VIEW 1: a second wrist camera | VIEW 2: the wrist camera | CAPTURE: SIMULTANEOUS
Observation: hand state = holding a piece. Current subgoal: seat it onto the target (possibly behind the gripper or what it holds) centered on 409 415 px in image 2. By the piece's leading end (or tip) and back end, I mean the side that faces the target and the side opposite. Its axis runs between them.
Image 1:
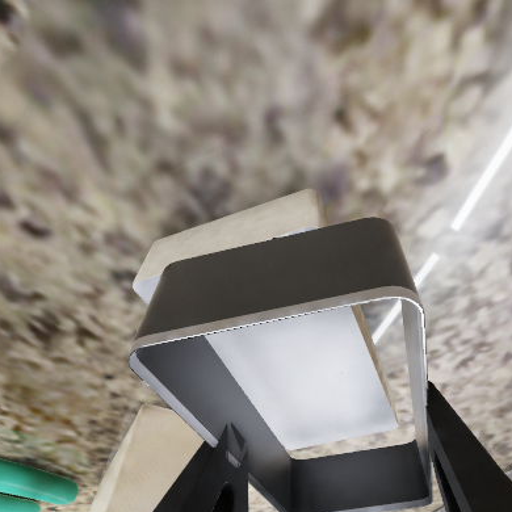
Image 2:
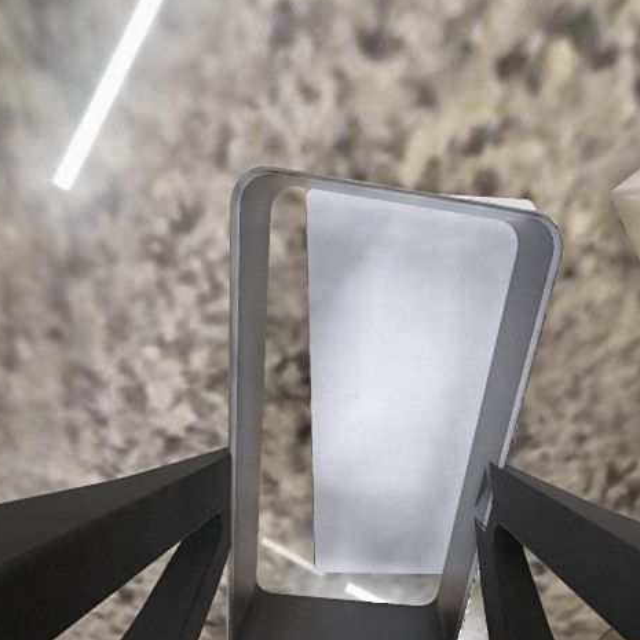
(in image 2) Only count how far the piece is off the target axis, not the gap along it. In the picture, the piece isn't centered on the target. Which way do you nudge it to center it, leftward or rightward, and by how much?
Rightward, 10.1 mm
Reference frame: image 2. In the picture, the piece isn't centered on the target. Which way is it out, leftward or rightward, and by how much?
Leftward, 10.1 mm
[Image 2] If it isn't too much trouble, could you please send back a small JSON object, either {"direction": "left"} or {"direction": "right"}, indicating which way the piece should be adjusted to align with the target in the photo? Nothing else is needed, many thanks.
{"direction": "right"}
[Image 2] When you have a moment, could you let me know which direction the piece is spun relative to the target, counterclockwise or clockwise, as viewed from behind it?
Clockwise
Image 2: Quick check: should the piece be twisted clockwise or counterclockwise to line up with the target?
counterclockwise
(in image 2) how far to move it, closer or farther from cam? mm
closer, 1.8 mm
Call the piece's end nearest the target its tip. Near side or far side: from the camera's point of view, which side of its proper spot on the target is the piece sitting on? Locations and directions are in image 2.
Far side
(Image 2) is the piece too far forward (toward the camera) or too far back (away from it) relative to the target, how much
too far back, 1.8 mm
